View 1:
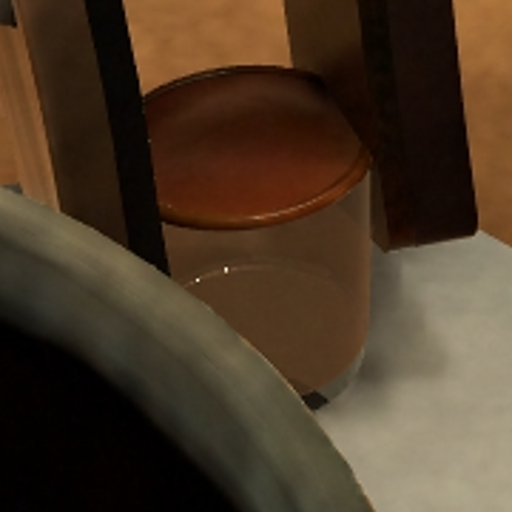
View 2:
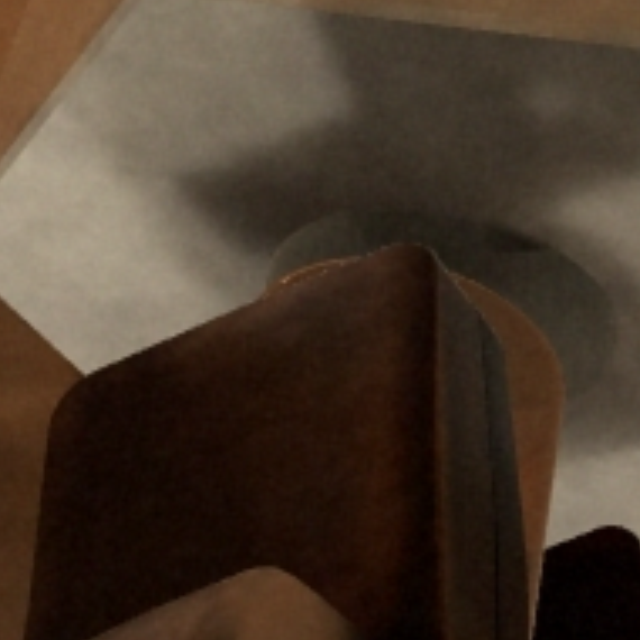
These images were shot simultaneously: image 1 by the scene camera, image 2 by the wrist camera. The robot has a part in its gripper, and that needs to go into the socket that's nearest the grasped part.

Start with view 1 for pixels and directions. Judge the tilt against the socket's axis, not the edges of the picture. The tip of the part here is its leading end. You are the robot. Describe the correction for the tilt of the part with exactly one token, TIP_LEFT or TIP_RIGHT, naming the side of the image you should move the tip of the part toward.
TIP_LEFT
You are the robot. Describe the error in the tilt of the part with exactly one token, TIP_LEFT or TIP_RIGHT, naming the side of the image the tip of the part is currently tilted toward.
TIP_RIGHT
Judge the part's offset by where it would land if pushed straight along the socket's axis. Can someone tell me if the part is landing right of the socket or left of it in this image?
It's landing right of it.
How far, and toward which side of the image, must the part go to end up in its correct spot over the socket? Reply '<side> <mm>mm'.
left 1.1mm
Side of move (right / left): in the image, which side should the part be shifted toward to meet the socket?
Left
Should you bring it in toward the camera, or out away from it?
Out away from it
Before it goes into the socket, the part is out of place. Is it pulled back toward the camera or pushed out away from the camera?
Pulled back
